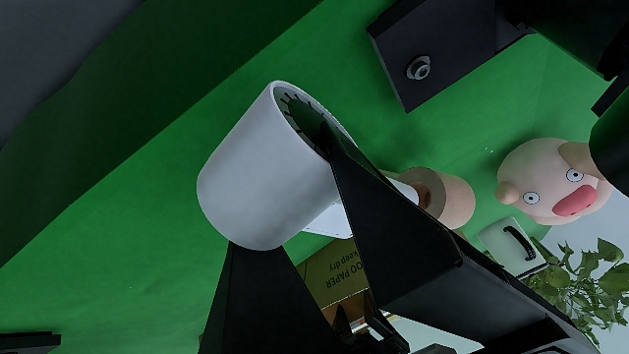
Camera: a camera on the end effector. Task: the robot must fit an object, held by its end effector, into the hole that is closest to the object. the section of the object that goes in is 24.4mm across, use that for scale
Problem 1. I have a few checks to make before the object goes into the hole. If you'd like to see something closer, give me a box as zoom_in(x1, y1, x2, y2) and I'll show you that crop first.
zoom_in(370, 160, 470, 260)
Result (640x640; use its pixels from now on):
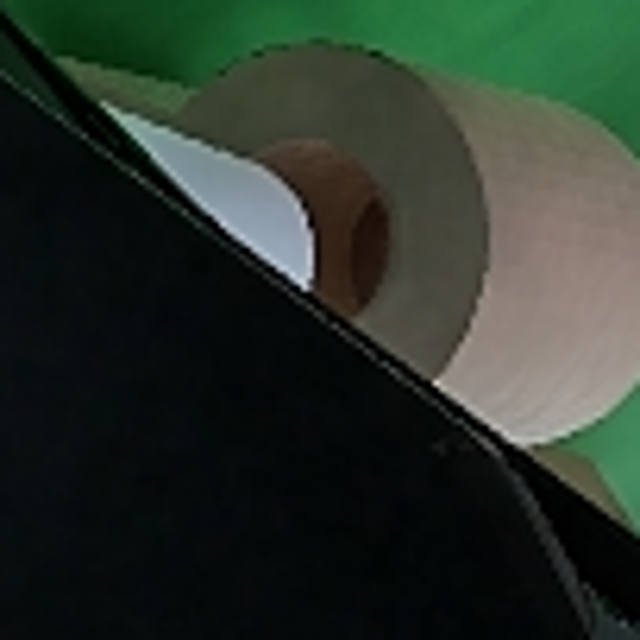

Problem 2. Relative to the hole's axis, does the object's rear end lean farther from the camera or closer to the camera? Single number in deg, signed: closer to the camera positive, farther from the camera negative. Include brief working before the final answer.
If it were straight, the object would be seen about 33° from end-on
It's seen about 24° from end-on
Its rear end leans 33 - 24 = 9° closer to the camera, so its leading end points farther from the camera
Answer: 9

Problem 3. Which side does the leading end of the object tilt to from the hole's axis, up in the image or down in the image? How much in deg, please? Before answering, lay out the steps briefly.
Leading end at (218, 260)
10 mm back along its center line: (183, 249)
If it were straight, that would be at (170, 254)
The difference has a component of 6.2 px up in the image
At about 8.64 px/mm, that's 6.2 / 8.64 = 0.7 mm
Its rear end leans asin(0.7 / 10) = 4° that way, so its leading end points down in the image
Answer: down, 4°

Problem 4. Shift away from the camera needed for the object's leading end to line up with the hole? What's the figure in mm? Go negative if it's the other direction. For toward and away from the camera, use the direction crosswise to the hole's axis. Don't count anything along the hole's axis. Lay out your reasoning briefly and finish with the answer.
Leading end at (218, 260), hole at (296, 239)
Gap along the axis ≈ 15.8 mm
Pushed straight in, it lands at (288, 269)
Its miss has a component of 4.8 px farther from the camera
Scale that way ≈ 7.23 px/mm
Offset = 4.8 / 7.23 = 0.7 mm
Answer: -0.7
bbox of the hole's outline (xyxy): [209, 139, 390, 340]
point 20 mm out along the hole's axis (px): (207, 226)
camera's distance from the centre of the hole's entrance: 25.6 cm
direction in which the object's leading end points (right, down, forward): [0.63, 0.18, 0.75]
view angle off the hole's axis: 31°
